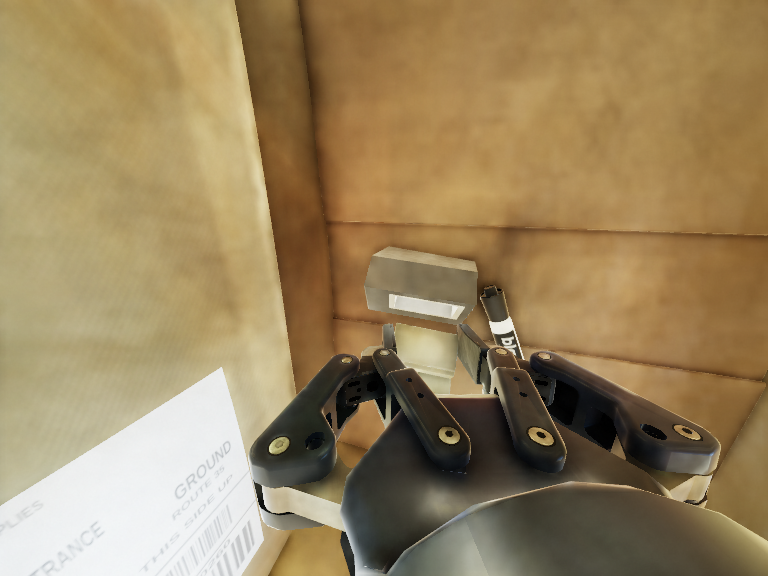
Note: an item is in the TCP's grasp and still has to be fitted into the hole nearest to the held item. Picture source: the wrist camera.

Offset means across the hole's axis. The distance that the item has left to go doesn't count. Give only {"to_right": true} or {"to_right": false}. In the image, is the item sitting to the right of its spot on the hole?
{"to_right": true}
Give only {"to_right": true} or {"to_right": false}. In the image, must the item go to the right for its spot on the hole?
{"to_right": false}
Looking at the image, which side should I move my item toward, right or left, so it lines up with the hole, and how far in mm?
Left, 3 mm
